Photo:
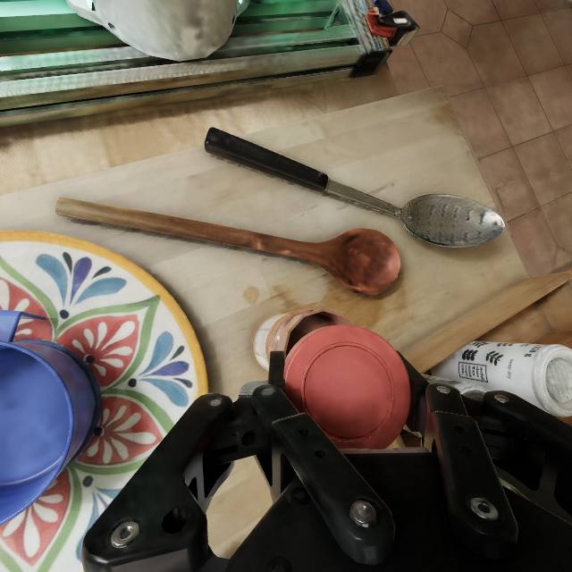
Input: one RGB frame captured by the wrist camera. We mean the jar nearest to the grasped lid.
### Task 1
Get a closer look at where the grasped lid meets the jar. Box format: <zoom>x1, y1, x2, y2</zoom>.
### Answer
<zoom>180, 270, 420, 510</zoom>
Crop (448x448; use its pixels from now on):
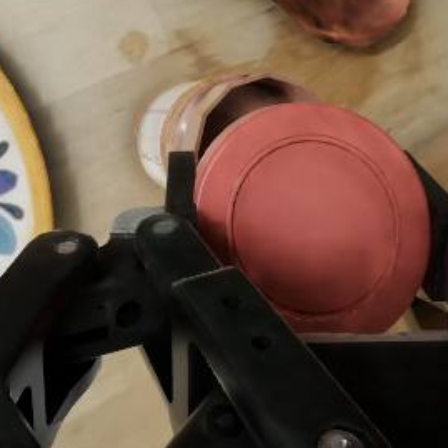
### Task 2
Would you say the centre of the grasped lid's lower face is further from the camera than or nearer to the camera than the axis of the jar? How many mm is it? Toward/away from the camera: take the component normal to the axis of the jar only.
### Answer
nearer, 1.3 mm
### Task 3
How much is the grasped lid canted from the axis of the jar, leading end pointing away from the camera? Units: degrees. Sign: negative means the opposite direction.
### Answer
14
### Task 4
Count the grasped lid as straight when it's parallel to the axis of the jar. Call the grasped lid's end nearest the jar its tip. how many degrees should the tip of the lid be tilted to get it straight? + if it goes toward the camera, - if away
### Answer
+14°
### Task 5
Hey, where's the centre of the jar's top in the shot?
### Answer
(270, 153)
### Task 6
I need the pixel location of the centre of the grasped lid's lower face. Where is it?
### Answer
(296, 213)
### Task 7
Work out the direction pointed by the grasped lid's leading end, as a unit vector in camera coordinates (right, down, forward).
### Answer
[-0.03, 0.20, 0.98]
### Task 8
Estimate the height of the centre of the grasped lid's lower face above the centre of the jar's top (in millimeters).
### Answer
29.1 mm
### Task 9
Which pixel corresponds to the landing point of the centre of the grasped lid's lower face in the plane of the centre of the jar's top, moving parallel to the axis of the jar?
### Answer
(256, 198)
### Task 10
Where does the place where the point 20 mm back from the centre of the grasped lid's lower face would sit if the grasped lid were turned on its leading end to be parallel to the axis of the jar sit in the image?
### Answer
(334, 228)
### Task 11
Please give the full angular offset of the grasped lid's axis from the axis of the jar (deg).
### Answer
14°
